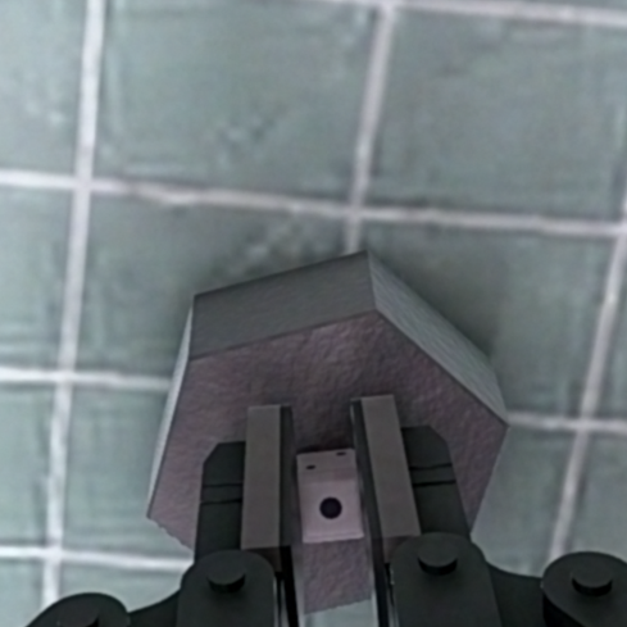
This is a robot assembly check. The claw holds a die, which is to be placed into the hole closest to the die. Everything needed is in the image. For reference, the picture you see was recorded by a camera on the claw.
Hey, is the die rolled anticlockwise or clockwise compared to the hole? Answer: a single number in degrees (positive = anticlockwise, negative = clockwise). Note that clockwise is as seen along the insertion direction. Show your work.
Across its leading end, its midline runs from (295, 486) to (363, 479)
Matched to the hole, that would run from (296, 491) to (362, 473)
So it's rolled about 10° clockwise
Answer: -10
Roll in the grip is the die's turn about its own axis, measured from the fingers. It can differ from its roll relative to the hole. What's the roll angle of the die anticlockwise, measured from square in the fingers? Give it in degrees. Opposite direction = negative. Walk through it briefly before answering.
Across its leading end, its midline runs from (295, 486) to (363, 479)
Square in the fingers, that would run from (294, 485) to (363, 479)
So it's rolled about 1° anticlockwise
Answer: 1
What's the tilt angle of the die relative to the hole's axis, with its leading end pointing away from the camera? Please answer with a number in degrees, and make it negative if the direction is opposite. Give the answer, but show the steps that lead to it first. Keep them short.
If it were straight, the die would be seen about 36° from end-on
It's seen about 20° from end-on
Its back end leans 36 - 20 = 16° nearer to the camera, so its leading end points further from the camera
Answer: 16
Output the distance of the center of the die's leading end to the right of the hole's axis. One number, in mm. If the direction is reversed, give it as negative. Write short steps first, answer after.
Leading end at (329, 482), hole at (326, 473)
Gap along the axis ≈ 2.1 mm
Pushed straight in, it lands at (328, 474)
Its miss has a component of 1.9 px to the right
Scale that way ≈ 5.95 px/mm
Offset = 1.9 / 5.95 = 0.3 mm
Answer: 0.3
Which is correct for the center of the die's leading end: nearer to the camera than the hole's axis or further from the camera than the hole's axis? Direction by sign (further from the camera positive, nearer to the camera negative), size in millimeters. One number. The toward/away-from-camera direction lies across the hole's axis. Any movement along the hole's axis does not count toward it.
0.2
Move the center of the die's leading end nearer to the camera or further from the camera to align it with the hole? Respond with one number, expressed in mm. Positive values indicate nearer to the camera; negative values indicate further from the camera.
0.2
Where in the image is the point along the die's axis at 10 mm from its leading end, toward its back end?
(330, 504)
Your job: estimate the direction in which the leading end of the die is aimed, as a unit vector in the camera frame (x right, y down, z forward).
[0.02, -0.05, 1.00]
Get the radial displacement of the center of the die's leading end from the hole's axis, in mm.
0.4 mm
